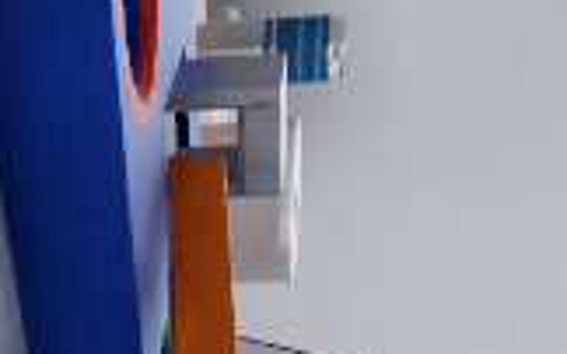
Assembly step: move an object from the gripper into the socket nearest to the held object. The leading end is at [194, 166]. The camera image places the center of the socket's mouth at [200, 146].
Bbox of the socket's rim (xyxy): [161, 109, 238, 181]
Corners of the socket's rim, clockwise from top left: [161, 113], [237, 109], [238, 178], [165, 181]
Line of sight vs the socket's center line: 21°
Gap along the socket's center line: 12 mm
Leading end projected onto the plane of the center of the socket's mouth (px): [203, 134]
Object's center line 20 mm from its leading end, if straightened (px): [177, 228]
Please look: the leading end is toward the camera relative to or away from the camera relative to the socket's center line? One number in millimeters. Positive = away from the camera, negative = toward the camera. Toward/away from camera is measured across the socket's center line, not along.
-2
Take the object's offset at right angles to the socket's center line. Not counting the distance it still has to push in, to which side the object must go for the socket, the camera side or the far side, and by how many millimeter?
To the far side, 2 mm.
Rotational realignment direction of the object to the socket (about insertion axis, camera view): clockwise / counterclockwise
counterclockwise
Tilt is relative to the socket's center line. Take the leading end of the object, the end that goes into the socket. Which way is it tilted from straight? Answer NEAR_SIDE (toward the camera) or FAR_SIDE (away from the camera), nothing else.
NEAR_SIDE
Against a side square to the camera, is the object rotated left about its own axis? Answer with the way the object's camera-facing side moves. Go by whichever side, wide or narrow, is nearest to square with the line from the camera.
No
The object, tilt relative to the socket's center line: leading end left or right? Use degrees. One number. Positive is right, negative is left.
-14
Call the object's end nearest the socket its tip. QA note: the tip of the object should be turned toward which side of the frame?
Right
